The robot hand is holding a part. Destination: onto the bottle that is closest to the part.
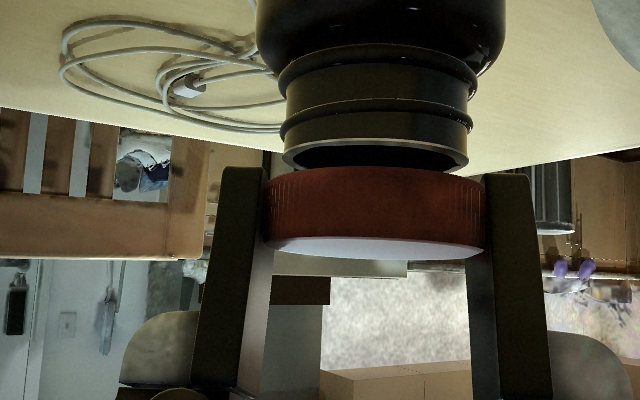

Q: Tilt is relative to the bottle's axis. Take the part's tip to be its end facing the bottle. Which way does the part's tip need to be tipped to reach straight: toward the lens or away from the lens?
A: Toward the lens, by 3°.
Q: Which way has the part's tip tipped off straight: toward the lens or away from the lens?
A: Away from the lens, by 3°.
